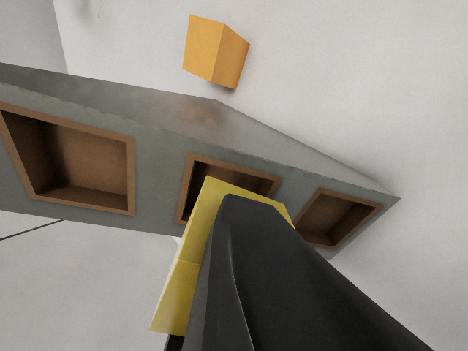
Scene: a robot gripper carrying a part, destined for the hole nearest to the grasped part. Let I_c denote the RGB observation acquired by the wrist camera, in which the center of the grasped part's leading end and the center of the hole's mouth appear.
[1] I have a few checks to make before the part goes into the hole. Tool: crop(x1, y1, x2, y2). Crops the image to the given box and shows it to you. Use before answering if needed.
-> crop(130, 90, 330, 290)
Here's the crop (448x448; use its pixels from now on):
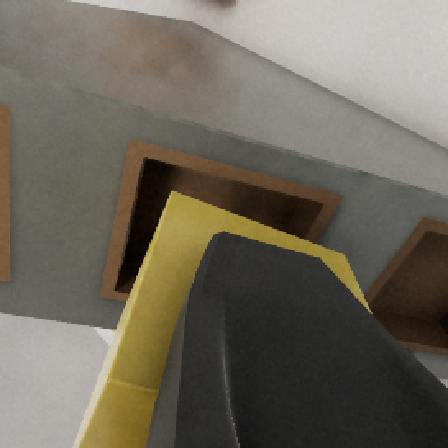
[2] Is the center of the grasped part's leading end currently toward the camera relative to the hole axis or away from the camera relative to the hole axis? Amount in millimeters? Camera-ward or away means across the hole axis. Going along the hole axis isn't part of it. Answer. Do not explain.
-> 0.5 mm away
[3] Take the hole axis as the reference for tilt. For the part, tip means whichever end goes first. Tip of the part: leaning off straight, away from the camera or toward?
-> Away
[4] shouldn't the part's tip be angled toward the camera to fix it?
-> yes
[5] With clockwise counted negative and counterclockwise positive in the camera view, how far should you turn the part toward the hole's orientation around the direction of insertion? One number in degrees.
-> +5°
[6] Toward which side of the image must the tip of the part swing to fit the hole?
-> Left
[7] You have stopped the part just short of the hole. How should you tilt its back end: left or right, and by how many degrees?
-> Right, 3°
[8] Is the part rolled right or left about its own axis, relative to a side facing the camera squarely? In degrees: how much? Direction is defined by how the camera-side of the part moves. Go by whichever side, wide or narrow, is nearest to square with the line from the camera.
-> 22° right
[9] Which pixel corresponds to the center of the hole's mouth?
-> [212, 250]
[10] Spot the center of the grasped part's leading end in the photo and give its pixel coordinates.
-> [225, 289]
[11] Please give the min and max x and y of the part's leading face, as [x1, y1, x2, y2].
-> [119, 189, 345, 362]
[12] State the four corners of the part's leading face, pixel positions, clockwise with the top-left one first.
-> [171, 189], [345, 254], [265, 362], [119, 320]
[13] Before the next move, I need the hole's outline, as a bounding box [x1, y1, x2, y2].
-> [113, 156, 324, 316]
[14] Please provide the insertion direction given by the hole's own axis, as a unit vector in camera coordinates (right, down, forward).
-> [-0.06, -0.53, 0.84]
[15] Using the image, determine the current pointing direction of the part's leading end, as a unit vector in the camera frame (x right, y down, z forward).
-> [0.00, -0.46, 0.89]
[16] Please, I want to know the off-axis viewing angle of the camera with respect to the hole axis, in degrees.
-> 42
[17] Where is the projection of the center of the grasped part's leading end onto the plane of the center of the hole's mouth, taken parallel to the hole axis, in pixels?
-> [223, 251]
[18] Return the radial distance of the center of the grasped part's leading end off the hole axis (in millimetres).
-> 3.1
